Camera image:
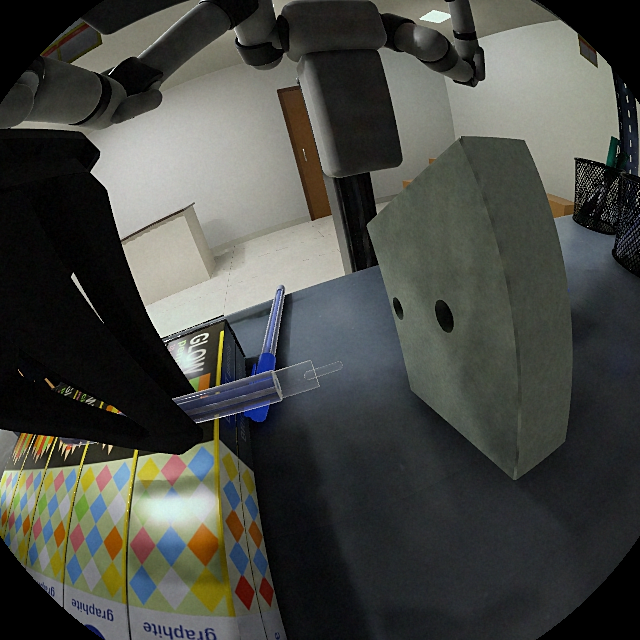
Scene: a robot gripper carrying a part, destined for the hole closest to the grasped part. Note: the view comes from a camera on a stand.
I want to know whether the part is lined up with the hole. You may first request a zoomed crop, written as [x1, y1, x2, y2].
[180, 210, 490, 520]
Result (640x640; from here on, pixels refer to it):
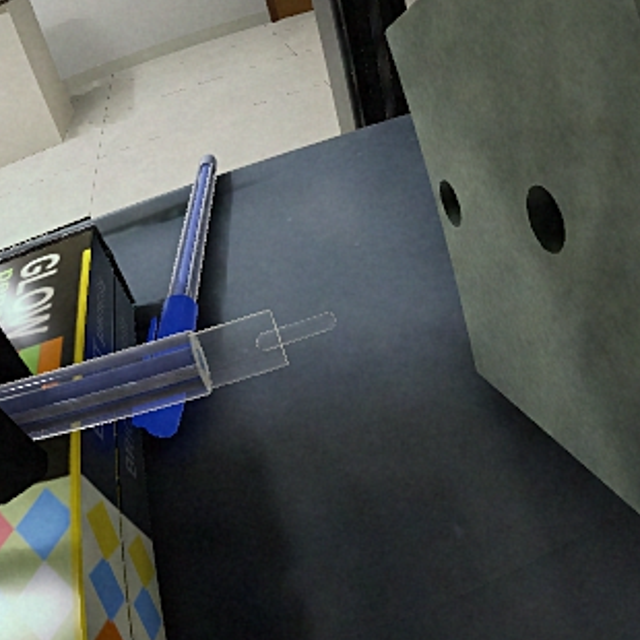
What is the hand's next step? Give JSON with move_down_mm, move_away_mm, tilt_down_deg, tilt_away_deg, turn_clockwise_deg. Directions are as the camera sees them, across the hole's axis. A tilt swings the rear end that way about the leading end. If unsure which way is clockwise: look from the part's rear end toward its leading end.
{"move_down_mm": -3.2, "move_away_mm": 1.1, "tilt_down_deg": 0, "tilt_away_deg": 1, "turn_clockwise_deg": 0}
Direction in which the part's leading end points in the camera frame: [0.95, -0.31, 0.06]
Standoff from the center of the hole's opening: 33.5 mm
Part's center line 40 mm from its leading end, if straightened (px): [56, 400]
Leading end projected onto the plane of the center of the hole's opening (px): [555, 239]
